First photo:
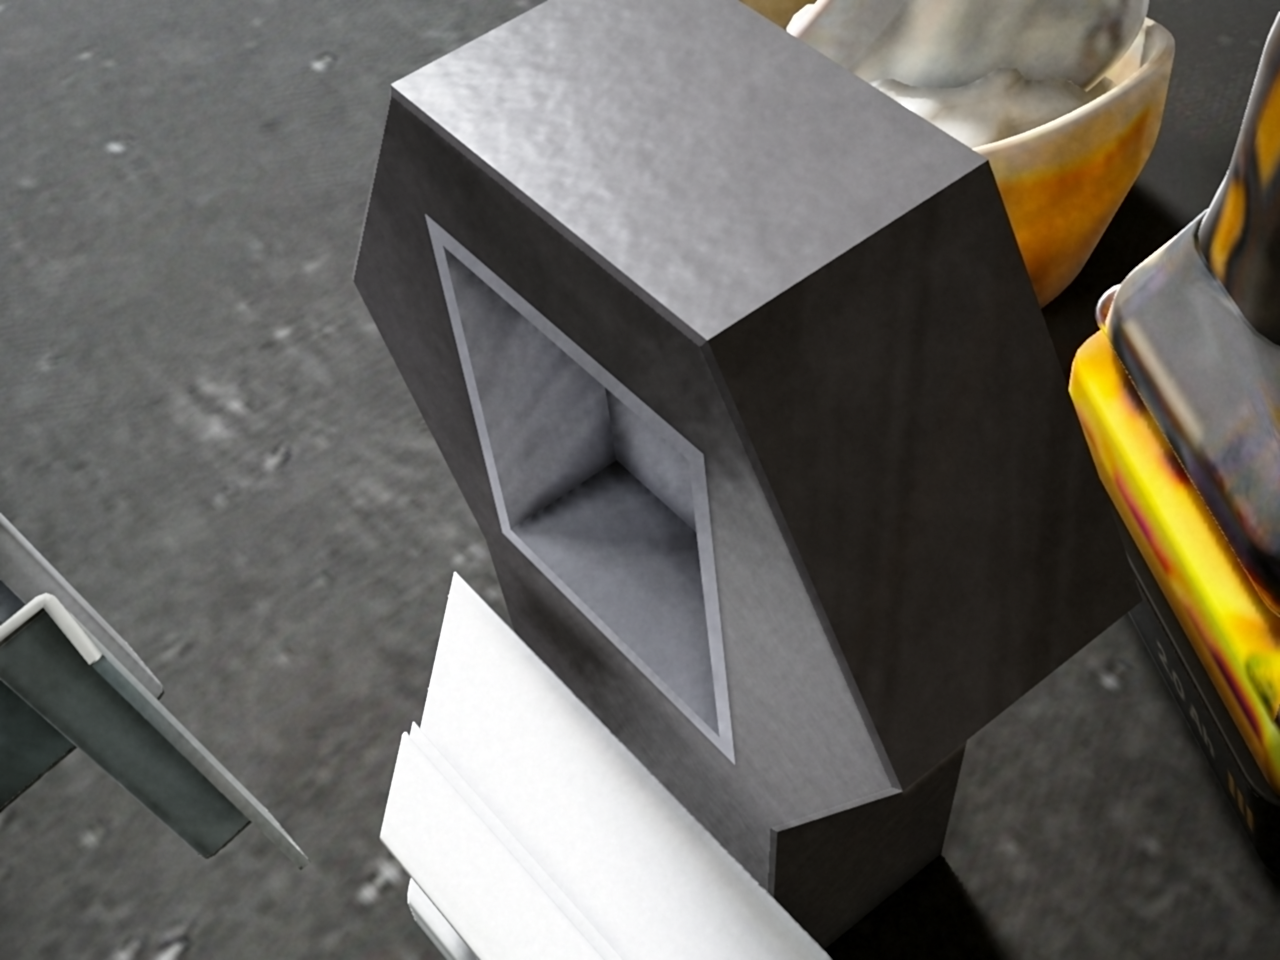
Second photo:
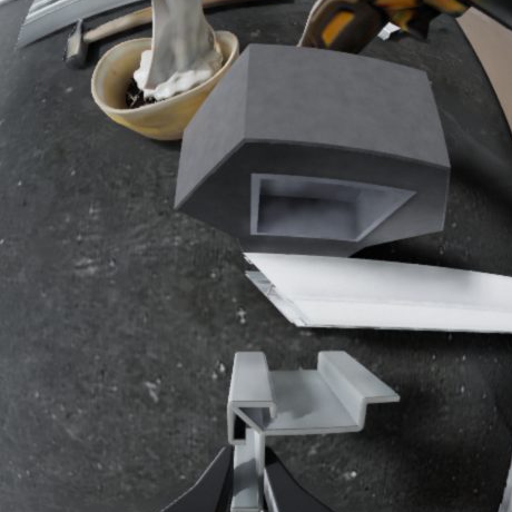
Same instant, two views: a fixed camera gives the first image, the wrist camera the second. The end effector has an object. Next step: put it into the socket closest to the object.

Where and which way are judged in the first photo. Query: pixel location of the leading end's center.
(114,644)
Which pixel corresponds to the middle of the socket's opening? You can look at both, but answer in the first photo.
(586,500)
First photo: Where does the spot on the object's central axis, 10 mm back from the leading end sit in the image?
(47,699)
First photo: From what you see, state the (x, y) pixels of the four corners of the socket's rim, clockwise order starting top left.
(442,245), (688,460), (719,737), (510,529)
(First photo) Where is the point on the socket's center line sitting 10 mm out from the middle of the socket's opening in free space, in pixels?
(527,538)
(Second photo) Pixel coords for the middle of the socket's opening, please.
(319,214)
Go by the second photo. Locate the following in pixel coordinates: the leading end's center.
(301,370)
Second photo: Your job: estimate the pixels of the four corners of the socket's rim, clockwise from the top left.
(260,178), (405,194), (354,239), (256,232)
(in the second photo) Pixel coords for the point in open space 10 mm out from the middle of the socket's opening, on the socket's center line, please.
(319,237)
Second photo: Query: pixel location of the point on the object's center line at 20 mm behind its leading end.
(298,421)
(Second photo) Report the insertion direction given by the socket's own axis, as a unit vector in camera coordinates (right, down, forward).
[0.04, -1.00, 0.02]
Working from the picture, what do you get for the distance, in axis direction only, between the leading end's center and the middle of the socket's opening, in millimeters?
63 mm
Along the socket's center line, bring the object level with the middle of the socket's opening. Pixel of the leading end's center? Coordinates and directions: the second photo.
(304,197)
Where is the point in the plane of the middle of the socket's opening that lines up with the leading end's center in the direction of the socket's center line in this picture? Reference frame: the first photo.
(531,382)
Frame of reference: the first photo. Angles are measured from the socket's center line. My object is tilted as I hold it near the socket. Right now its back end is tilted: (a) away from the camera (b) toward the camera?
a
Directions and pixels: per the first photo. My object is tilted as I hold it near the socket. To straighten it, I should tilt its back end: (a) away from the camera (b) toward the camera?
b
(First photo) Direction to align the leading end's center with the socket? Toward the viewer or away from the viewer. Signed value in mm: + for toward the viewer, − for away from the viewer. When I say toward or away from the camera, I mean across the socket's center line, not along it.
-7
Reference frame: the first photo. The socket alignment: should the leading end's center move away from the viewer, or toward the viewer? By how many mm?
Away, 7 mm
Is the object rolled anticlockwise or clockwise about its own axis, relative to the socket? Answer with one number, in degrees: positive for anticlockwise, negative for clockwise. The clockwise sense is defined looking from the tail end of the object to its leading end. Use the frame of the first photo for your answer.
-1
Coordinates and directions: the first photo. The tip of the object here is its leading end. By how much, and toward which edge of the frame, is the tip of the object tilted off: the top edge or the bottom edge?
8° toward the top edge
